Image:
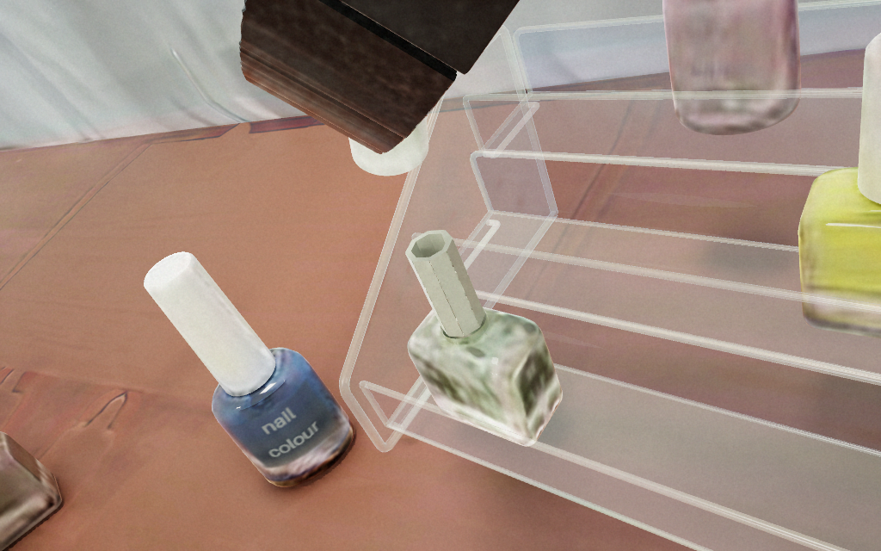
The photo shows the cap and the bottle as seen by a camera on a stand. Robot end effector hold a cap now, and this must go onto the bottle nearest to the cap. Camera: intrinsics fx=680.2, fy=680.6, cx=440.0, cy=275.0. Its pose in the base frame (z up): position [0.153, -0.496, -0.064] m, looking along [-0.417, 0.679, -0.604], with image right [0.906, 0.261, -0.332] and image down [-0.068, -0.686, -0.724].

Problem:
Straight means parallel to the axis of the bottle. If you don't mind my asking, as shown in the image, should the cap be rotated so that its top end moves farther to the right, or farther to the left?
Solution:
Its top end should move 12° farther to the left.
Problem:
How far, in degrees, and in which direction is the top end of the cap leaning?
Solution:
12° to the right
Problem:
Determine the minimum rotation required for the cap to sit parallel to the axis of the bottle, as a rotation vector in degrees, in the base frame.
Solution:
[-9, -20, 0]
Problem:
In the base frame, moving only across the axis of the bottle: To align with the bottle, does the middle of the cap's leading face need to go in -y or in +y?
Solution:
+y
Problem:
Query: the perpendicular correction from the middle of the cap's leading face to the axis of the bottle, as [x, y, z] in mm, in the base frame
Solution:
[-4.1, 4.5, 0.0]
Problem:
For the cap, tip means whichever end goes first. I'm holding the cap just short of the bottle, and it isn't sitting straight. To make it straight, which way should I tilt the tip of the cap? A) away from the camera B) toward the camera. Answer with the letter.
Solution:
B
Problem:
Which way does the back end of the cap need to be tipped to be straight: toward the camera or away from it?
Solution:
The back end needs to be tipped away from the camera.
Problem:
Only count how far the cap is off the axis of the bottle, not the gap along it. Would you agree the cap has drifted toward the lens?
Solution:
Yes
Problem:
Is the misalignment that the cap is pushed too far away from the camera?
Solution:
No
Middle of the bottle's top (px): (428, 245)
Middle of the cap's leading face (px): (390, 148)
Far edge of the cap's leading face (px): (381, 123)
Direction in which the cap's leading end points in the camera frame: [0.04, 0.59, 0.80]
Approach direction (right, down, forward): [0.33, 0.72, 0.60]
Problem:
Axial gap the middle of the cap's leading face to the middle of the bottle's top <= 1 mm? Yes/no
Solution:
No
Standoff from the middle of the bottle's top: 30.7 mm
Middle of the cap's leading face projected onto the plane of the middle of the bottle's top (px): (438, 256)
